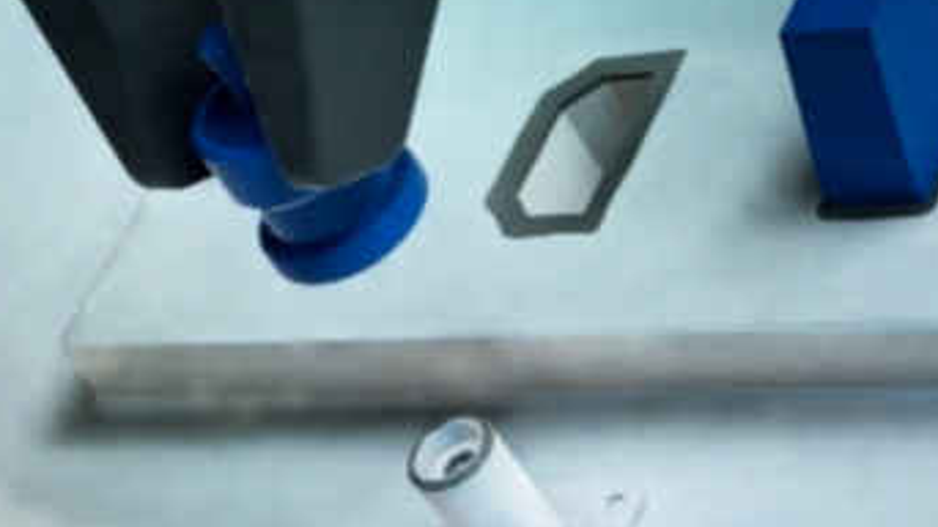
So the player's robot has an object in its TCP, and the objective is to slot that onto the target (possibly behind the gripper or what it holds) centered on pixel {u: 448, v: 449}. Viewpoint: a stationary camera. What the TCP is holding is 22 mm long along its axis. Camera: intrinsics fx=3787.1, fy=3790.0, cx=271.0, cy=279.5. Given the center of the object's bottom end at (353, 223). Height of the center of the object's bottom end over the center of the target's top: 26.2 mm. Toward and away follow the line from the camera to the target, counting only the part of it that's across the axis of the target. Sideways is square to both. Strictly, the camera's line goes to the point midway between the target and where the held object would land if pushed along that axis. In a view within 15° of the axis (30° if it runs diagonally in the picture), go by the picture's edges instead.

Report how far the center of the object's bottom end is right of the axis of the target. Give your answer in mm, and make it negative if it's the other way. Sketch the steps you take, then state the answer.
Bottom at (353, 223), target at (448, 449)
Gap along the axis ≈ 26.2 mm
Pushed straight on, it lands at (503, 430)
Its miss has a component of 56.1 px right
Scale that way ≈ 11.66 px/mm
Offset = 56.1 / 11.66 = 4.8 mm
=> +4.8
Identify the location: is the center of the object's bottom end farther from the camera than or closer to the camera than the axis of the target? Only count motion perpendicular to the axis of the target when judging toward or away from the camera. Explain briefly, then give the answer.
Bottom at (353, 223), target at (448, 449)
Gap along the axis ≈ 26.2 mm
Pushed straight on, it lands at (503, 430)
Its miss has a component of 17.1 px closer to the camera
Scale that way ≈ 7.08 px/mm
Offset = 17.1 / 7.08 = 2.4 mm
=> closer
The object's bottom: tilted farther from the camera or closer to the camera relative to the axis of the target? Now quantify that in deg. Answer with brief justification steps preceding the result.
If it were straight, the object would be seen about 56° from end-on
It's seen about 57° from end-on
Its upper end leans 57 - 56 = 1° farther from the camera, so its bottom points closer to the camera
=> 1° closer
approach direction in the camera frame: [0.50, 0.67, 0.55]
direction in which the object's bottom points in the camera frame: [0.50, 0.67, 0.55]
